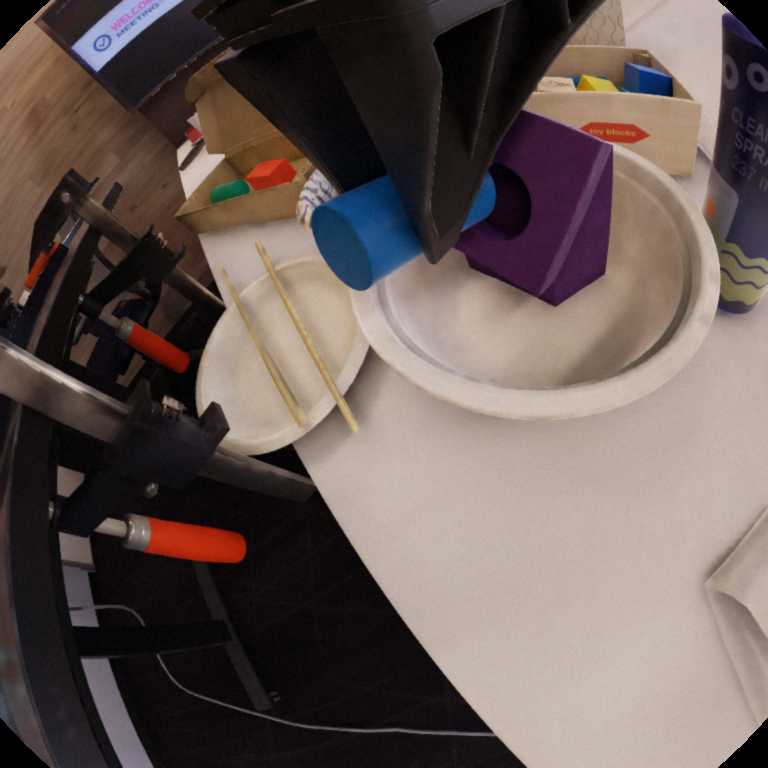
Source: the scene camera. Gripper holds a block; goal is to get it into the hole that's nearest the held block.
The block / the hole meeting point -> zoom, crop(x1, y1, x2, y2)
crop(280, 20, 590, 330)
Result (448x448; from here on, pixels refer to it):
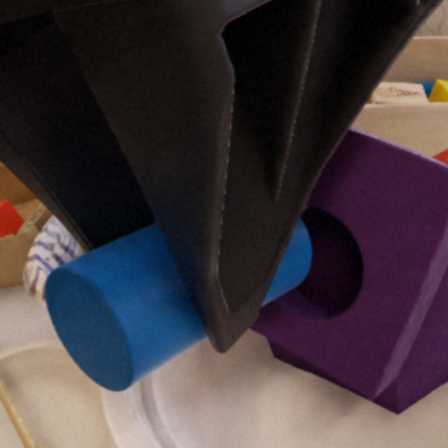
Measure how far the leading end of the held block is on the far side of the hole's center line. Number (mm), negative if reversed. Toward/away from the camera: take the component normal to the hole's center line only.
7.0
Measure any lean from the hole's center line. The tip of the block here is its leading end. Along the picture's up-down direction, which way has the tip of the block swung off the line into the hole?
Upward
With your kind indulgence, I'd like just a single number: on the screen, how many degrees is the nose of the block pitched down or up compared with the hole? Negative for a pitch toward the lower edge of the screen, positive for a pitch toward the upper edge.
+7°
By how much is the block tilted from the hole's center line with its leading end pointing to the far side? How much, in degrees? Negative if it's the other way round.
-10
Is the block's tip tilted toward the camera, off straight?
Yes.
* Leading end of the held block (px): (266, 240)
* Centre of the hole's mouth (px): (307, 264)
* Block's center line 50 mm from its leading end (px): (119, 313)
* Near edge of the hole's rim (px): (360, 252)
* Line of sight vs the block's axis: 43 degrees
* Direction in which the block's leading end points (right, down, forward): [0.74, -0.60, 0.31]
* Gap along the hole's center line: 5.0 mm
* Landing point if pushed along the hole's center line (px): (275, 238)
